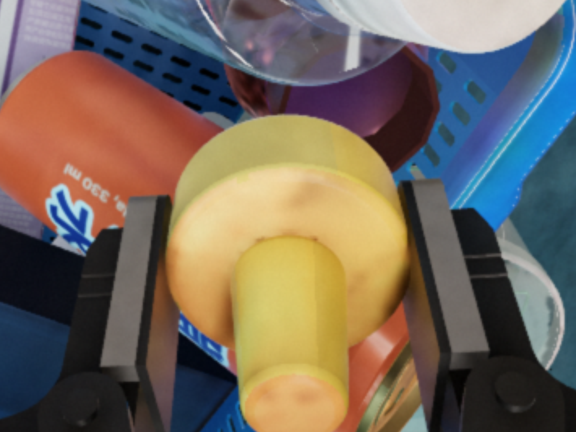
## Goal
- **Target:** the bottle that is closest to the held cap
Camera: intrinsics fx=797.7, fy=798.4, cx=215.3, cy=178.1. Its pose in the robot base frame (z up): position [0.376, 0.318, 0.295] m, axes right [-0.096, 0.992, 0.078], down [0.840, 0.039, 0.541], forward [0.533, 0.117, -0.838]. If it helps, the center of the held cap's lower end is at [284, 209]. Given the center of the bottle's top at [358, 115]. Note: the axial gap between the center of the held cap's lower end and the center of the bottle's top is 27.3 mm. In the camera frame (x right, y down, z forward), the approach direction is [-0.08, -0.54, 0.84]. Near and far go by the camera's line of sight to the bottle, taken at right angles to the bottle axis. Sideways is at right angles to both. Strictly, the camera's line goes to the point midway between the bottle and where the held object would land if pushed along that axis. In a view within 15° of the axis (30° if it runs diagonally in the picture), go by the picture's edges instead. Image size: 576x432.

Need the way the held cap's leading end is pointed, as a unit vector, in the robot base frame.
[0.00, 0.12, -0.99]
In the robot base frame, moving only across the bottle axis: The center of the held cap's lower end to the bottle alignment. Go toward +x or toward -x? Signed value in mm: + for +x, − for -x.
-6.0
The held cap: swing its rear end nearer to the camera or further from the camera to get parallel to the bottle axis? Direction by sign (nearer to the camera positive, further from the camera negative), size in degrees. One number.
-3
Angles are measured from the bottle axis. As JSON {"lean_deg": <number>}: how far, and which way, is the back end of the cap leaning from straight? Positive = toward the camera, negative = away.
{"lean_deg": 3}
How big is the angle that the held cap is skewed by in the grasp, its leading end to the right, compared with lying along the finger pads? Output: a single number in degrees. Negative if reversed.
0
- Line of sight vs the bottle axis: 32 degrees
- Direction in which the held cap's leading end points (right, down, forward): [0.04, -0.53, 0.84]
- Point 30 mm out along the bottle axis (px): [396, 194]
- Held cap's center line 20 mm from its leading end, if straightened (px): [302, 279]
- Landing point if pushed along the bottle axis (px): [265, 136]
